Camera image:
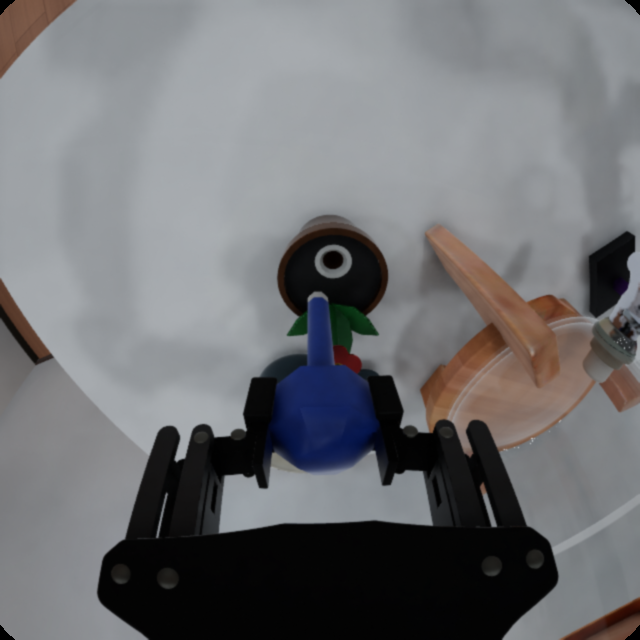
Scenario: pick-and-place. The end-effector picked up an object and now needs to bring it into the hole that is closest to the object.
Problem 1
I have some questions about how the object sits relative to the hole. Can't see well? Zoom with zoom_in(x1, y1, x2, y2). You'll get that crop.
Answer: zoom_in(270, 220, 390, 340)
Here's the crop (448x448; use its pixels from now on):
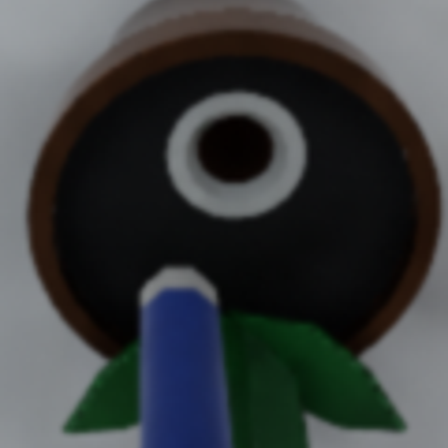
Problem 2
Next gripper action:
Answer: Move the object 0.0099 m to the right and 0.0044 m nearer to the camera. Then push it straight in.
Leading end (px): [178, 294]
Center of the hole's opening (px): [236, 156]
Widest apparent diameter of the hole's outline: 95 px
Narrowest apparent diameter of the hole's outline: 85 px
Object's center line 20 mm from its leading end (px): [182, 378]
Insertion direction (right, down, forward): [-0.01, -0.58, 0.81]
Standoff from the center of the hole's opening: 0.0333 m
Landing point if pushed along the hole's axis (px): [176, 185]
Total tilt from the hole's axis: 1 degree
